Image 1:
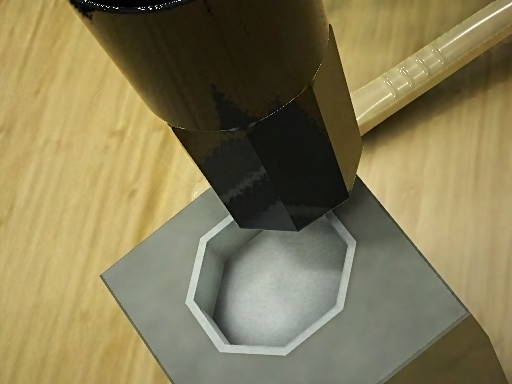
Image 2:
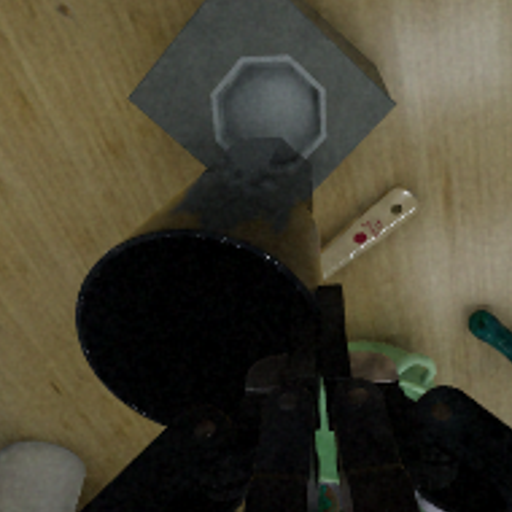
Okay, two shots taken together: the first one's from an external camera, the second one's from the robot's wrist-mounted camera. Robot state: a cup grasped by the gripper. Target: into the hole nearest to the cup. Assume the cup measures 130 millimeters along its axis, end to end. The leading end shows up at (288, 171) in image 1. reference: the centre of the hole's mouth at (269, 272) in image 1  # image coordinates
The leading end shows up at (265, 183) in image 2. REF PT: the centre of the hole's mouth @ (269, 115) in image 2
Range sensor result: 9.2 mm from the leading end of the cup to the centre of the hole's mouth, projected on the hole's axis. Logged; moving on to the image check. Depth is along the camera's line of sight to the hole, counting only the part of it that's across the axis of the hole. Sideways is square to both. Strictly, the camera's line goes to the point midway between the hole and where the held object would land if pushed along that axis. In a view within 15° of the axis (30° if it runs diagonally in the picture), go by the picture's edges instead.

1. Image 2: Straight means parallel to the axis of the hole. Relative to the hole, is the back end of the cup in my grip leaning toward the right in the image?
No
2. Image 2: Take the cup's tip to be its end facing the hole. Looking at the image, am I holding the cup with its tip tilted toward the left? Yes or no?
No
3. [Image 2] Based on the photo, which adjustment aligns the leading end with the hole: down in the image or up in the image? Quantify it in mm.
34 mm up
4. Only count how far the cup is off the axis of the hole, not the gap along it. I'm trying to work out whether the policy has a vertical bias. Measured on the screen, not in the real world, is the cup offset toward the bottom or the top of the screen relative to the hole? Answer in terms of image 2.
Bottom
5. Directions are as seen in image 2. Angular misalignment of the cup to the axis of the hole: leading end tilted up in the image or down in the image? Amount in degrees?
9° up
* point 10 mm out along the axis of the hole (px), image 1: (258, 260)
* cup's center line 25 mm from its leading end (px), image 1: (267, 127)
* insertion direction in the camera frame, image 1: [0.39, 0.45, 0.80]
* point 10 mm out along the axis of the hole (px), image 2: (267, 117)
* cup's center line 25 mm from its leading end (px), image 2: (257, 202)
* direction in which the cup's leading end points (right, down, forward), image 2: [0.11, -0.43, 0.90]
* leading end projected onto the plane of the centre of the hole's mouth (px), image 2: (267, 179)
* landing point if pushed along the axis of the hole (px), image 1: (298, 183)
